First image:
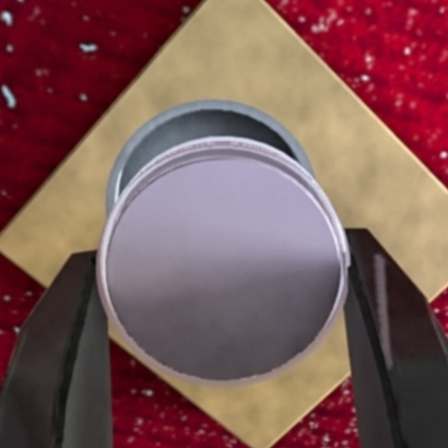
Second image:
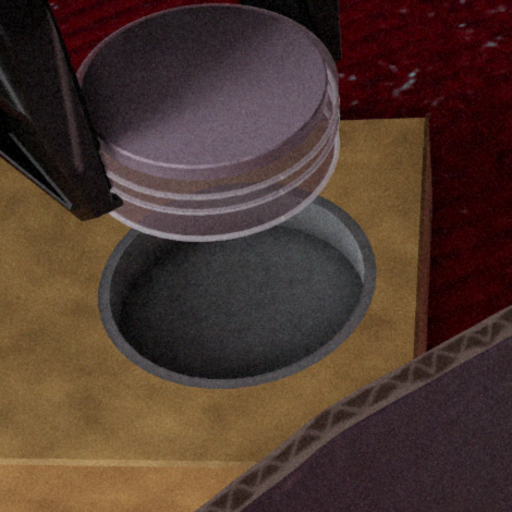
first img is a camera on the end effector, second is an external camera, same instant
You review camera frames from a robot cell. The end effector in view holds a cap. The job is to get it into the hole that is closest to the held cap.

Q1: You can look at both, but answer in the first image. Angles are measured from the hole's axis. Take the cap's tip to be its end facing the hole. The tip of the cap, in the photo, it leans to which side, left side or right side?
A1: right
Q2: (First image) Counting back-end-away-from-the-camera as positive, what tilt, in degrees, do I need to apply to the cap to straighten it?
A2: 3 degrees
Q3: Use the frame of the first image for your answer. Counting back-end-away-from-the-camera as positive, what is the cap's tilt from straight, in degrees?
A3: -3 degrees
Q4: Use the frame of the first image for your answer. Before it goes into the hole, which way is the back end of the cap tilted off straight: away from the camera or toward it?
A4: The back end is tilted 3° toward the camera.
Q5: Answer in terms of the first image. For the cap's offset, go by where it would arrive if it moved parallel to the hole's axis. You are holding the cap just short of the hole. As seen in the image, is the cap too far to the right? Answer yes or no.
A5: Yes
